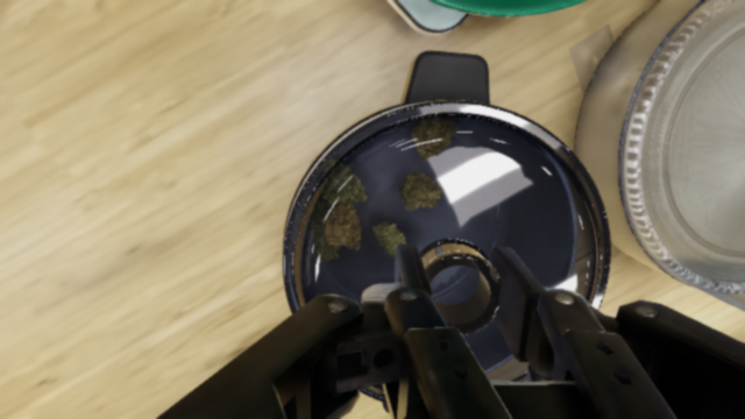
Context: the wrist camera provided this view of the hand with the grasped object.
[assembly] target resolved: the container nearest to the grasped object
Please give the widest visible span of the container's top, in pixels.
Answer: 306 px
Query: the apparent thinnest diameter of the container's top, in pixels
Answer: 278 px
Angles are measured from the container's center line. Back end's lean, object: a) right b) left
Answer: b
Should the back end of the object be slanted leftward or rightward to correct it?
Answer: It should be slanted rightward.
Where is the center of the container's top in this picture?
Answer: (437, 256)
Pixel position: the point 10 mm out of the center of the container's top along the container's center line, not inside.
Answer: (444, 265)
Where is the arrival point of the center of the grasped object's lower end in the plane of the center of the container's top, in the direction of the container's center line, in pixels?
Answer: (436, 254)
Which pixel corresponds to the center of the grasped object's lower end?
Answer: (445, 266)
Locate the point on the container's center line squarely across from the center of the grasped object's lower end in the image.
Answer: (446, 268)
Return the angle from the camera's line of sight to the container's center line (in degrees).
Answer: 25.5°
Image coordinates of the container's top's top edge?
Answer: (442, 100)
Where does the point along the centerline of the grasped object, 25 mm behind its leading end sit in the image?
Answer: (457, 292)
